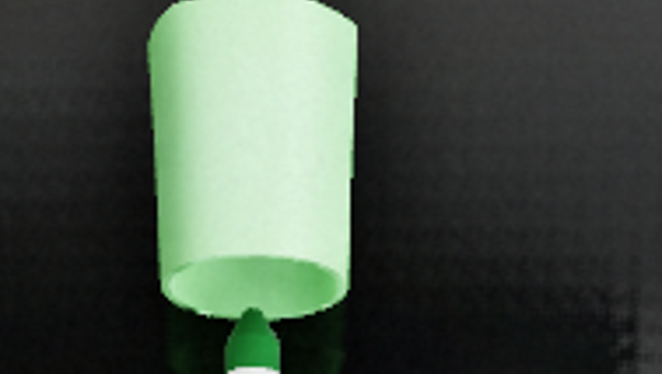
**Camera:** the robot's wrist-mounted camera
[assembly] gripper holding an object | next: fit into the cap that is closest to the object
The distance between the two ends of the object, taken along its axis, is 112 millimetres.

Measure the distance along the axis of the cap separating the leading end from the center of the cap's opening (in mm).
2.1
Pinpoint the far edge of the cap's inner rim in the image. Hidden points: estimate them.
[254, 317]
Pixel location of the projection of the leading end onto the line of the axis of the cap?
[254, 313]
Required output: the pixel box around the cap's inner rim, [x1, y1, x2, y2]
[170, 256, 338, 317]
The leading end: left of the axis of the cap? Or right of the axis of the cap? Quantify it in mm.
0.2 mm left
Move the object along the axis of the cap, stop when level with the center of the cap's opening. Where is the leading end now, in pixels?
[252, 286]
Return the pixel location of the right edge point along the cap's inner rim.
[339, 288]
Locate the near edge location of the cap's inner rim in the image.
[253, 255]
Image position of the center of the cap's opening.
[254, 287]
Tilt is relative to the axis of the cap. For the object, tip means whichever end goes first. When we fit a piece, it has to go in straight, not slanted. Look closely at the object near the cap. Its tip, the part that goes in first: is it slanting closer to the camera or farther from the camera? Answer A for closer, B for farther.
B
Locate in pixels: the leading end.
[252, 311]
